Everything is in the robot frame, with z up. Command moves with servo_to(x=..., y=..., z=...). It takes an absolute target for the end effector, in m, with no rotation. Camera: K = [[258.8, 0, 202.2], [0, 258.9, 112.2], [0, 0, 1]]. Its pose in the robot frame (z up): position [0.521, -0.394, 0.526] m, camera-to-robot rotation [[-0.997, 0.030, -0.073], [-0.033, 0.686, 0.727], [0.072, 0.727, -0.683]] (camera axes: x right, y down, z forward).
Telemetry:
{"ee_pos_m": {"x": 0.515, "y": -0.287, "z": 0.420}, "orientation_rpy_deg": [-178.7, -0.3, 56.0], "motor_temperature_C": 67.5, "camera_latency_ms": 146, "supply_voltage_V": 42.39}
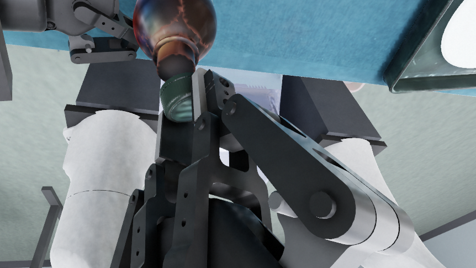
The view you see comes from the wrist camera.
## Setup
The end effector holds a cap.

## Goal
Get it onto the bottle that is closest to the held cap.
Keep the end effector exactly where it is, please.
servo_to(x=0.515, y=-0.287, z=0.420)

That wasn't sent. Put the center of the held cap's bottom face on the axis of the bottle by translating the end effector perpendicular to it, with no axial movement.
servo_to(x=0.519, y=-0.286, z=0.420)
